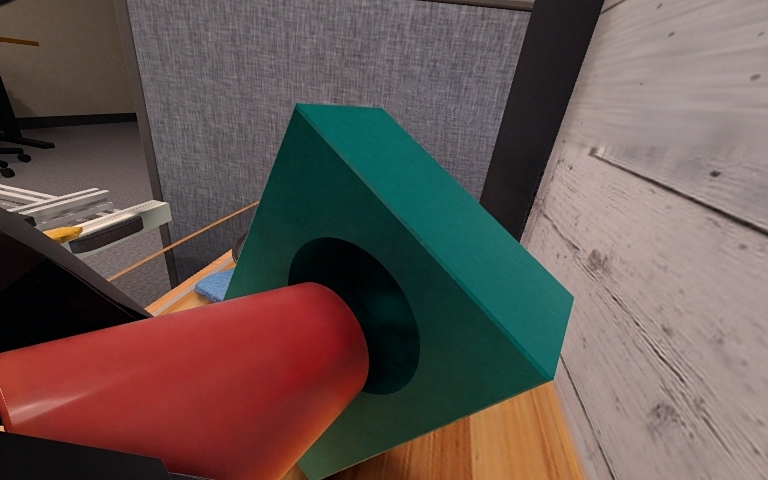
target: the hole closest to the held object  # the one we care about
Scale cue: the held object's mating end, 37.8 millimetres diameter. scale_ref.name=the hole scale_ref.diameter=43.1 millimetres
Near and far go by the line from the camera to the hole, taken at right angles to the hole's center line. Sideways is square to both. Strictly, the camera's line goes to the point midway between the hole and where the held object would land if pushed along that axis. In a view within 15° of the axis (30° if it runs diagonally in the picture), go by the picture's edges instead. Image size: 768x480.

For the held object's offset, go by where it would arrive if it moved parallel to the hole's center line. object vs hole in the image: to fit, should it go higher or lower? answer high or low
high
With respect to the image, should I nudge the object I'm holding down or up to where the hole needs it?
up
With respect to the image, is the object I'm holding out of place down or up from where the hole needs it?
down
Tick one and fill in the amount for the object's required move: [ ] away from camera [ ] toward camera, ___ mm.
Toward camera, 10 mm
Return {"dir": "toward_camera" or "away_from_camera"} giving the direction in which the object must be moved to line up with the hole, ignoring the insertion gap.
{"dir": "toward_camera"}
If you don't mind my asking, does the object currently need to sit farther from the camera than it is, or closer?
closer
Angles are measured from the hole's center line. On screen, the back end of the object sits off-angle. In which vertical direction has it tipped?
Up
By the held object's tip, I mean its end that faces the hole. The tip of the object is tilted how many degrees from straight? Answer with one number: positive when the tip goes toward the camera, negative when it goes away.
-4°
